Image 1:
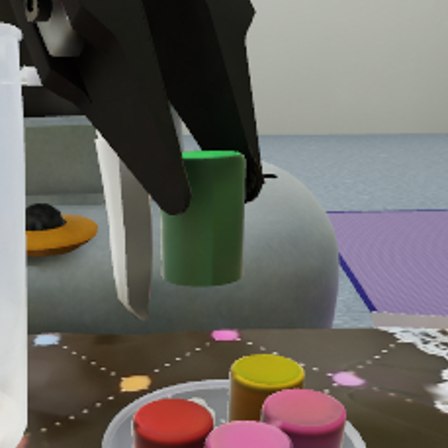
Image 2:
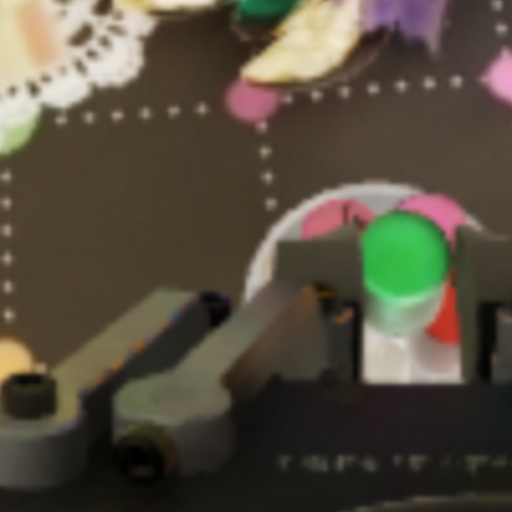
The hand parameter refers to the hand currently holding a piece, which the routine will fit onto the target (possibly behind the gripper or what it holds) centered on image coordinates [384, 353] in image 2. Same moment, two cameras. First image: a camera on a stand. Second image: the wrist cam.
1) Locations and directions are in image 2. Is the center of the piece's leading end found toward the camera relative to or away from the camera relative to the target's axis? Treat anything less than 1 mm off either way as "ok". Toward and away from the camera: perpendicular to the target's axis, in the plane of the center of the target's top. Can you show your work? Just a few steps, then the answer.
Image 2: lower end at (397, 293), target at (384, 353)
Image 1: lower end at (202, 275), target at (195, 400)
Let g be the gap along the axis, d the offset away from image 2's camera, and s the offset to the right in image 2
s ≈ -0.1 mm
In image 2 it looks 11.0 mm out along the axis: 0.3 g + 0.95 d = 11.0
In image 1 it looks 25.5 mm out along the axis: 0.86 g - 0.44 d - 0.25 s = 25.5
Solving: g = 30.6 mm, d = 1.9 mm
=> away
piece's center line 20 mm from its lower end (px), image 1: (202, 173)
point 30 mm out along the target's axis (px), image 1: (197, 275)
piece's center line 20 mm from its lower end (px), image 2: (402, 260)
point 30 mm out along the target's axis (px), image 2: (395, 303)
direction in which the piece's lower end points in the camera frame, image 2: [-0.02, 0.44, 0.90]
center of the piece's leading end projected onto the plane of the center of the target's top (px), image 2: (385, 344)
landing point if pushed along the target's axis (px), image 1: (200, 404)
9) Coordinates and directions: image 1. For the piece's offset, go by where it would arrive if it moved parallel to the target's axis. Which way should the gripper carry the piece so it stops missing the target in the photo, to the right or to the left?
It should carry it to the left.
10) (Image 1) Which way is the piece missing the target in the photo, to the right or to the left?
It's missing it to the right.
